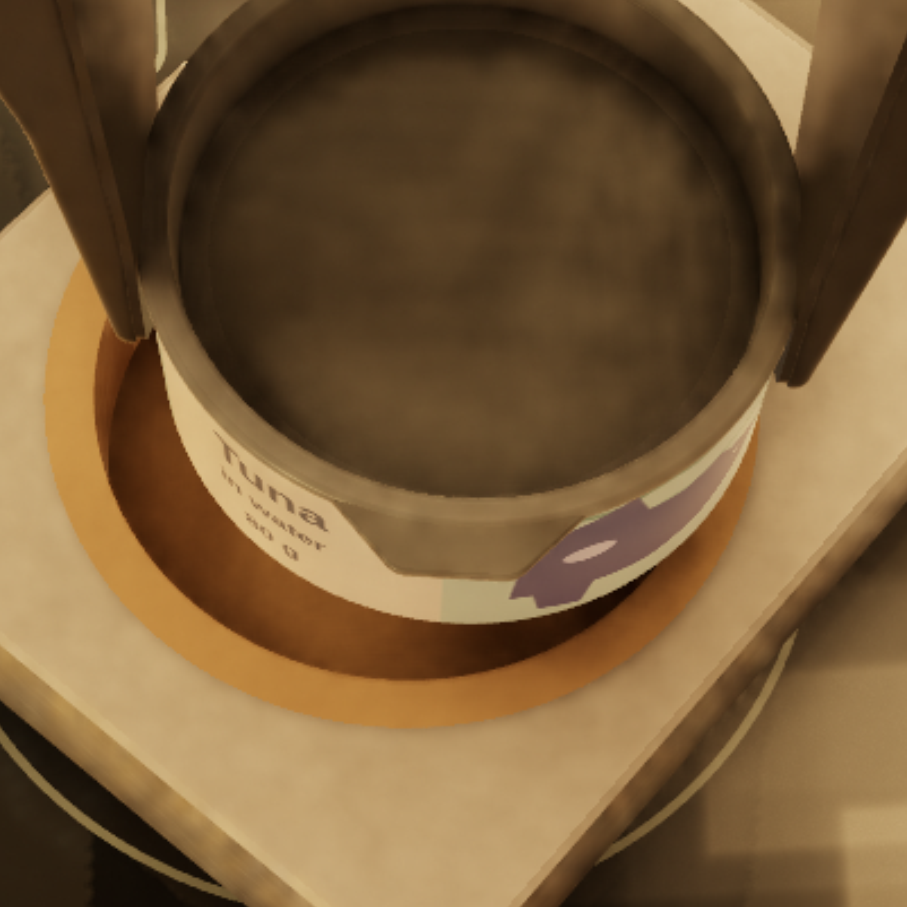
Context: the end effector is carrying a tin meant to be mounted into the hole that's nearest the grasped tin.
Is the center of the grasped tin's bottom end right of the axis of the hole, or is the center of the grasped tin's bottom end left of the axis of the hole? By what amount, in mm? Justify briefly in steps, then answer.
Leading end at [467, 342], hole at [407, 390]
Gap along the axis ≈ 8.4 mm
Pushed straight in, it lands at [464, 377]
Its miss has a component of 56.3 px right
Scale that way ≈ 9.05 px/mm
Offset = 56.3 / 9.05 = 6.2 mm
Answer: right, 6.2 mm

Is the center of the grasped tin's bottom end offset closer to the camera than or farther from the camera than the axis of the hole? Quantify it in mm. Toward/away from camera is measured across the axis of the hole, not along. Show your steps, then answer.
Leading end at [467, 342], hole at [407, 390]
Gap along the axis ≈ 8.4 mm
Pushed straight in, it lands at [464, 377]
Its miss has a component of 16.9 px farther from the camera
Scale that way ≈ 8.13 px/mm
Offset = 16.9 / 8.13 = 2.1 mm
Answer: farther, 2.1 mm

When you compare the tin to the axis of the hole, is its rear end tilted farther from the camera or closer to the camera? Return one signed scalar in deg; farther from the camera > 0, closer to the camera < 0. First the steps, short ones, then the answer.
If it were straight, the tin would be seen about 27° from end-on
It's seen about 26° from end-on
Its rear end leans 27 - 26 = 1° closer to the camera, so its leading end points farther from the camera
Answer: -1

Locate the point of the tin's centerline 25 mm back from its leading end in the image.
[474, 232]

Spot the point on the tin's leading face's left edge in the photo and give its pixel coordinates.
[164, 323]

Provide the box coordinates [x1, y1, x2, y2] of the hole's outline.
[94, 123, 710, 679]

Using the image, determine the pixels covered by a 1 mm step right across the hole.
9.1

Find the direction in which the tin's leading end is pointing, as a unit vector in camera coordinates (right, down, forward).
[-0.10, 0.32, 0.94]

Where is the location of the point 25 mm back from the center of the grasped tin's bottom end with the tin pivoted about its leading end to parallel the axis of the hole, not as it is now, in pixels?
[475, 228]
